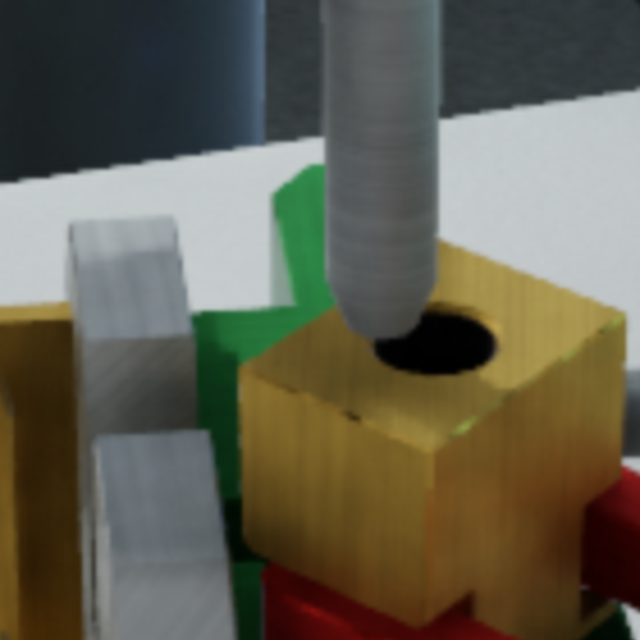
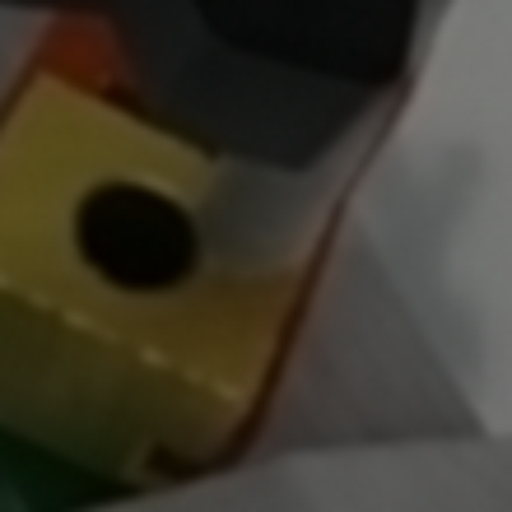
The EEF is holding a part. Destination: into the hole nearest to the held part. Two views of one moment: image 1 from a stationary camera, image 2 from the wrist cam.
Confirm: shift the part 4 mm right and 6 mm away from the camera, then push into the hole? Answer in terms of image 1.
Yes. It's already straight, so go ahead.
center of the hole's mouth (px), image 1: (434, 339)
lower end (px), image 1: (381, 323)
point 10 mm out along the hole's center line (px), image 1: (437, 222)
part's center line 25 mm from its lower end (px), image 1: (381, 8)
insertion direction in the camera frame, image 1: [-0.02, 0.85, 0.53]
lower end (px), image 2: (241, 244)
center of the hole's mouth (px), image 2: (138, 234)
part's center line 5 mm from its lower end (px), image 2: (257, 215)
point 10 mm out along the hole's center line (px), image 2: (165, 173)
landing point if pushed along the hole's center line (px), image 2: (226, 271)
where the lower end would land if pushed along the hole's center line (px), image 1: (380, 379)
